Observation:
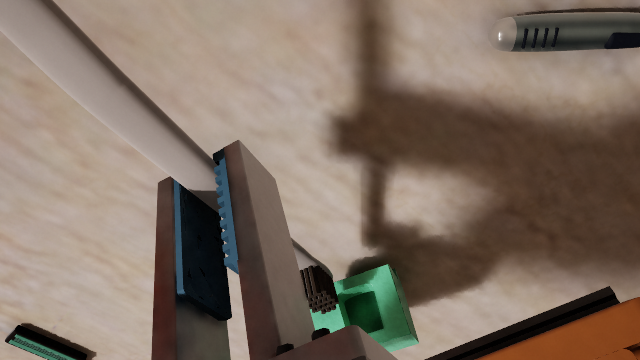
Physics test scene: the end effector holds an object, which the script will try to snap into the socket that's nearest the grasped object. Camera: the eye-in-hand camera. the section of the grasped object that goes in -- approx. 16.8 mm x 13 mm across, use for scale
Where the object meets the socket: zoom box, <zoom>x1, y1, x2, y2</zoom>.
<zoom>260, 200, 420, 360</zoom>
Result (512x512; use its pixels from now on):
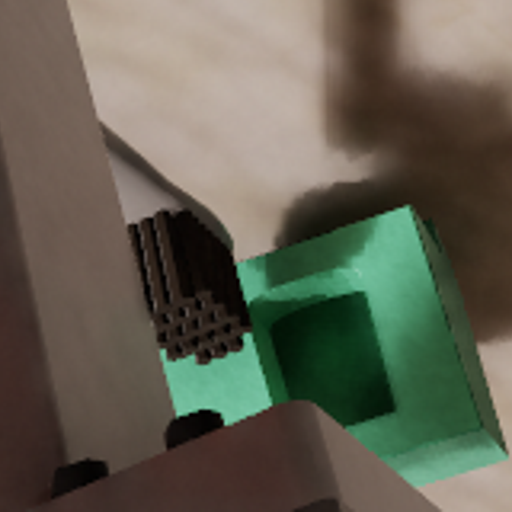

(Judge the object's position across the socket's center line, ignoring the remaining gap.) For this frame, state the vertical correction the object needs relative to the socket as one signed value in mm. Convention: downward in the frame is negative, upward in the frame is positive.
-5.7 mm

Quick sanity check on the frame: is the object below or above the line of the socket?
Above

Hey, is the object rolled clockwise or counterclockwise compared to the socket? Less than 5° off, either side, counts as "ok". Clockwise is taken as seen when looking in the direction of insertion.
ok

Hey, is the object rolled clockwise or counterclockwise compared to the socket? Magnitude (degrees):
Counterclockwise, 2°

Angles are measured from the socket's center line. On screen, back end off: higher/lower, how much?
Higher, 8°

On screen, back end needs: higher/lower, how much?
Lower, 8°

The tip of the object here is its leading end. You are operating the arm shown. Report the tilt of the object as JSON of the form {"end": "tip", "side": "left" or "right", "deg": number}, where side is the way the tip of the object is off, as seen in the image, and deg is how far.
{"end": "tip", "side": "right", "deg": 7}

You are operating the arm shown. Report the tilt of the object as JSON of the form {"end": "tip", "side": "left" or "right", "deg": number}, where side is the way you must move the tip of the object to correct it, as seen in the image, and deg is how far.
{"end": "tip", "side": "left", "deg": 7}

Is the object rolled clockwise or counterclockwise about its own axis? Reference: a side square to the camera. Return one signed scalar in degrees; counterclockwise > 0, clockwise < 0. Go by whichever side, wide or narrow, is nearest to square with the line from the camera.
-32
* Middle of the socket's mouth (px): [318, 352]
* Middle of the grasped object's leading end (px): [215, 306]
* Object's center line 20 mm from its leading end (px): [152, 251]
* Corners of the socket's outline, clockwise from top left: [241, 298], [356, 260], [401, 410], [279, 448]
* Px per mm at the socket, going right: 7.1
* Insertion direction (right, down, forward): [0.30, 0.44, 0.85]
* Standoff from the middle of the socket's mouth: 6.6 mm
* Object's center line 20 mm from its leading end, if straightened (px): [169, 270]
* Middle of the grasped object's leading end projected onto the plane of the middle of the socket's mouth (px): [228, 317]
